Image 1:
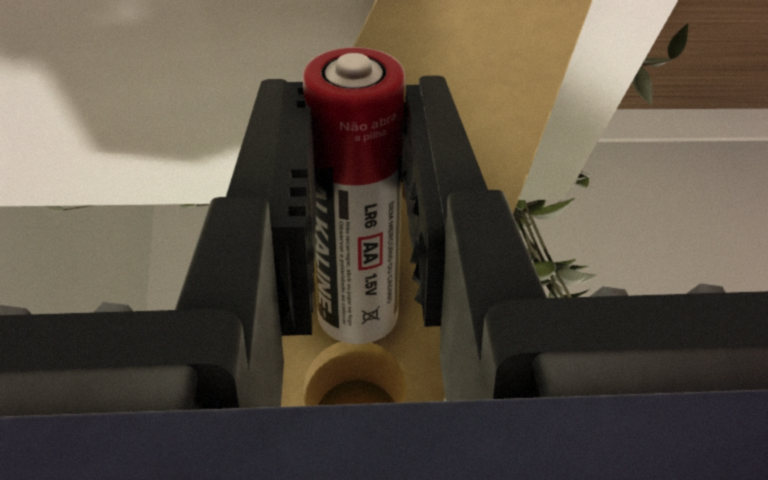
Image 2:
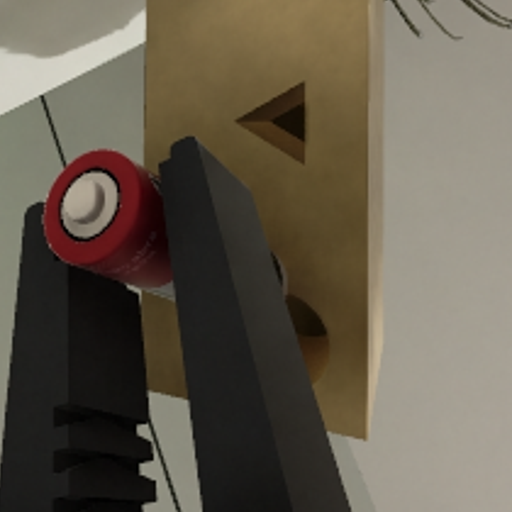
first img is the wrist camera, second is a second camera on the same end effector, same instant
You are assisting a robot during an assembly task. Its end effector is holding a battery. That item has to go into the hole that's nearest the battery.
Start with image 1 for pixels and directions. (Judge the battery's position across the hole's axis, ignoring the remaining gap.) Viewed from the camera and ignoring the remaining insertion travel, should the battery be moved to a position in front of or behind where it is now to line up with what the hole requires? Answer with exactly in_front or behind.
in_front
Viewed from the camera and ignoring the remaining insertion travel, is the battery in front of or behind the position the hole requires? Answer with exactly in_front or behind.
behind
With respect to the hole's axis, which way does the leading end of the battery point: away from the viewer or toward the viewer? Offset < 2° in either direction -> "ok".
toward
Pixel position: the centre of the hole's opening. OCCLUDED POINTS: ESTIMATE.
(354, 389)
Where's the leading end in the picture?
(357, 316)
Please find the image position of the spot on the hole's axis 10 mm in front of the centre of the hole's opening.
(353, 375)
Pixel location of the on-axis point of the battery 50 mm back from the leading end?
(353, 63)
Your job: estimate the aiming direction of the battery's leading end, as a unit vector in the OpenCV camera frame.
[-0.01, 0.75, 0.67]
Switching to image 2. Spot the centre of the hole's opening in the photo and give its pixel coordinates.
(278, 341)
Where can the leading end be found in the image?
(251, 284)
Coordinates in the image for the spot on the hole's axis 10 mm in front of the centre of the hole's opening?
(265, 361)
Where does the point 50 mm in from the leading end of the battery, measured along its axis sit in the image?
(82, 200)
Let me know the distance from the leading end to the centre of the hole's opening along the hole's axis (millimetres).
5.3 mm
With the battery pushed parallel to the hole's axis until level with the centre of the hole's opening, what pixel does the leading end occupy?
(258, 277)
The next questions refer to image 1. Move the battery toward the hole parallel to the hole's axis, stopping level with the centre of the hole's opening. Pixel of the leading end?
(358, 325)
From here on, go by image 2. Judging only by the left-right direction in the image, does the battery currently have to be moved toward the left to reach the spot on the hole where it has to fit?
No
